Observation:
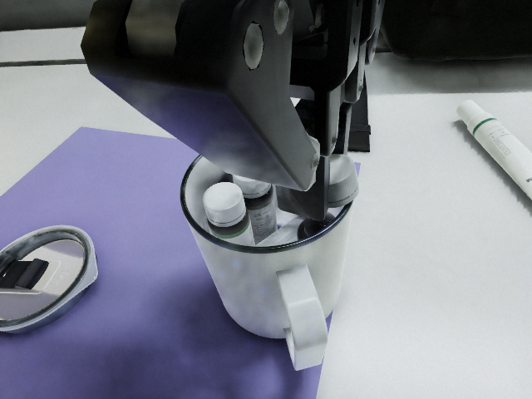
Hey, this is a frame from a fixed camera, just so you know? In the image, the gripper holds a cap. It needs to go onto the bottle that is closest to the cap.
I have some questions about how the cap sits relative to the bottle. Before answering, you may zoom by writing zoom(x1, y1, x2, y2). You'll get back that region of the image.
zoom(280, 150, 390, 260)
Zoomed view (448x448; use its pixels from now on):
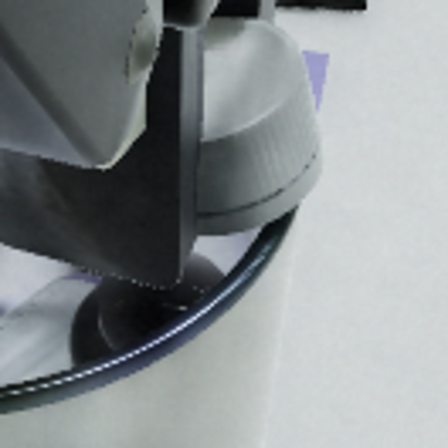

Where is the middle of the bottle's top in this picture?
(164, 293)

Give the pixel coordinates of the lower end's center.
(224, 168)

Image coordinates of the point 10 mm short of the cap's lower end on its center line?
(205, 100)

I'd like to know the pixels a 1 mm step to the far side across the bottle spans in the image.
6.3

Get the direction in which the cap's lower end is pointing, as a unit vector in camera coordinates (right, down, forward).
[0.33, 0.70, 0.63]

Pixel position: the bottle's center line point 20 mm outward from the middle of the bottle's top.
(169, 182)

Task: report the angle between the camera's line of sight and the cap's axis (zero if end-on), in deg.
48

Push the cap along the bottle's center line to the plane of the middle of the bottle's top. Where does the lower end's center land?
(213, 293)

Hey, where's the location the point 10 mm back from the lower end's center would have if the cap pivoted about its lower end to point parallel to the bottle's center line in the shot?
(230, 102)

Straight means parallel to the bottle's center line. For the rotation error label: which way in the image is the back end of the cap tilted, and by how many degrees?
Left, 15°

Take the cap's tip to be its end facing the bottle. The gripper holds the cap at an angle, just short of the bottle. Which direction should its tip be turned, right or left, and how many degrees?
Left, 15 degrees

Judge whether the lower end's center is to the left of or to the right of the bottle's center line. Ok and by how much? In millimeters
5.9 mm right

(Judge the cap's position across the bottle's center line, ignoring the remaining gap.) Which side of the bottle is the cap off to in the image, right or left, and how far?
Right, 5.9 mm

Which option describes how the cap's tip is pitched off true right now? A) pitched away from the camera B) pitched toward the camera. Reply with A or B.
B
